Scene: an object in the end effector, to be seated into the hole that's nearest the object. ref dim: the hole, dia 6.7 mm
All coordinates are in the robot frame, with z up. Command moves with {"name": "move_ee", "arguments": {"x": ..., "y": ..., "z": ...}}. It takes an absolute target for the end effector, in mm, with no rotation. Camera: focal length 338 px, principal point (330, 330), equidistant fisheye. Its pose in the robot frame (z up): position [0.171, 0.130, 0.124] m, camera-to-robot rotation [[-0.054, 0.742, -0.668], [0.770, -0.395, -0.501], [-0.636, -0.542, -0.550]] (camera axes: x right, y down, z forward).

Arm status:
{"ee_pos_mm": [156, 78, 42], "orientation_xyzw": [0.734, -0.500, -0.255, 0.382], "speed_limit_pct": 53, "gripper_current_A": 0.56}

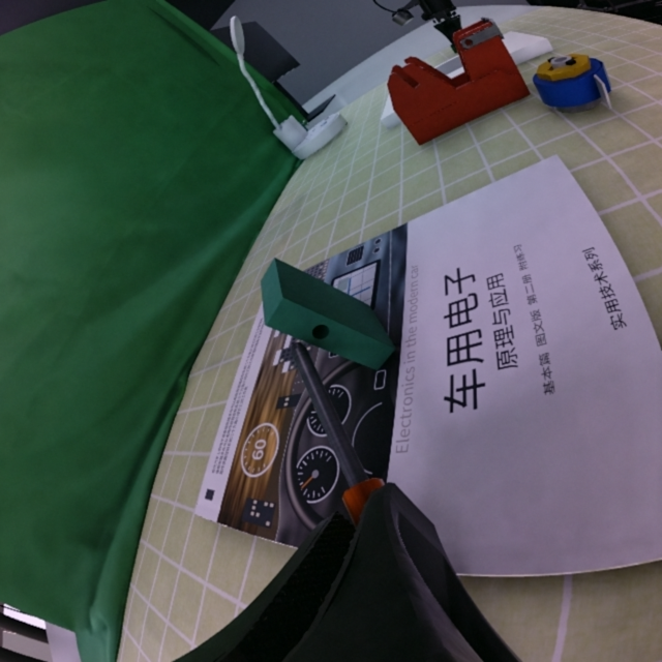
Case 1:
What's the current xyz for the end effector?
[156, 78, 42]
